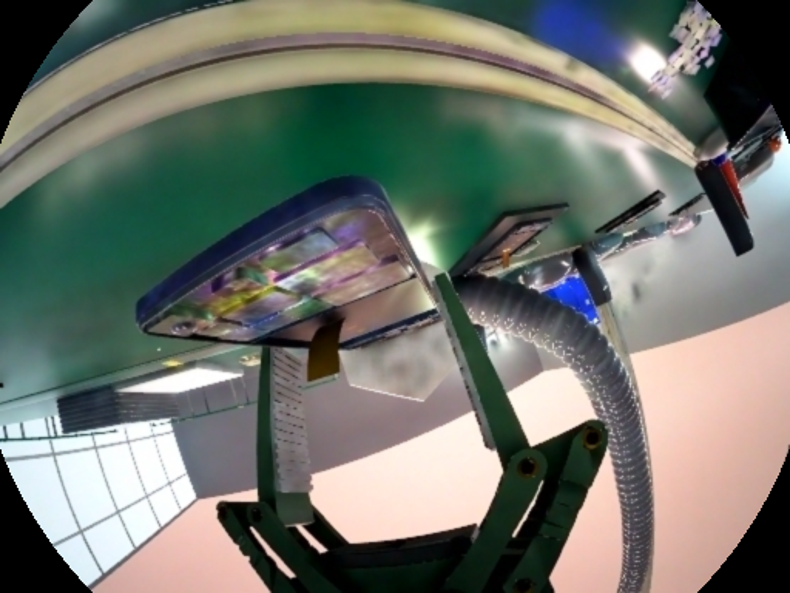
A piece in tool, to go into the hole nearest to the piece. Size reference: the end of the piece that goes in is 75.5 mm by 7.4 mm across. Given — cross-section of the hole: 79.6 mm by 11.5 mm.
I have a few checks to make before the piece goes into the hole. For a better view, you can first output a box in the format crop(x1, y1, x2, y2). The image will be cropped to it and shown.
crop(130, 80, 550, 500)
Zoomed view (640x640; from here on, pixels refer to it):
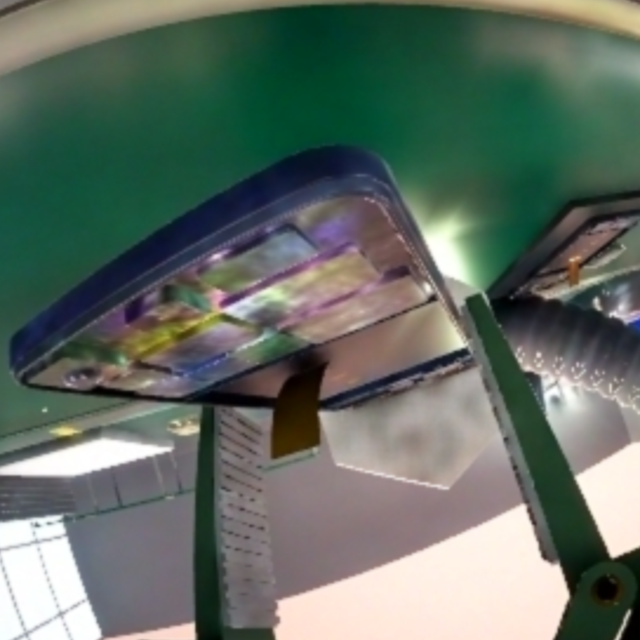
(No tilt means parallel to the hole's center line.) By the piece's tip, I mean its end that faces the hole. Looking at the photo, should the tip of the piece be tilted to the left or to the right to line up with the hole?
To the left.
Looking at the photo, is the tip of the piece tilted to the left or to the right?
To the right.
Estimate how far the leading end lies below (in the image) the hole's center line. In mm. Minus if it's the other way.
3
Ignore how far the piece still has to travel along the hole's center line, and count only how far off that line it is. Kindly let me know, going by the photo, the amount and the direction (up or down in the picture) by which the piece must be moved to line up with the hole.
Up, 3 mm
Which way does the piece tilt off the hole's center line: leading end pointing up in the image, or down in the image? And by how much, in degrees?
0 degrees
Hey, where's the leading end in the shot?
(402, 380)
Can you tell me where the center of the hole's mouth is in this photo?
(410, 379)
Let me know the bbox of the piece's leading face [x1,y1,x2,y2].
[338, 349, 471, 410]
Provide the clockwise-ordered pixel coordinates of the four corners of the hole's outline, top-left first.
(337, 392), (477, 343), (485, 363), (343, 413)
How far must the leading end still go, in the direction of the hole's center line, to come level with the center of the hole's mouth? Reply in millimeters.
Can't tell exactly when looking along the axis: about 18 to 42 mm. A side view would settle it.
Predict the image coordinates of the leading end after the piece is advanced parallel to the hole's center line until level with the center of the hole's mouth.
(408, 384)
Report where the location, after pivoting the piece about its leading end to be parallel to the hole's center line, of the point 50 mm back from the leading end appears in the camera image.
(386, 370)
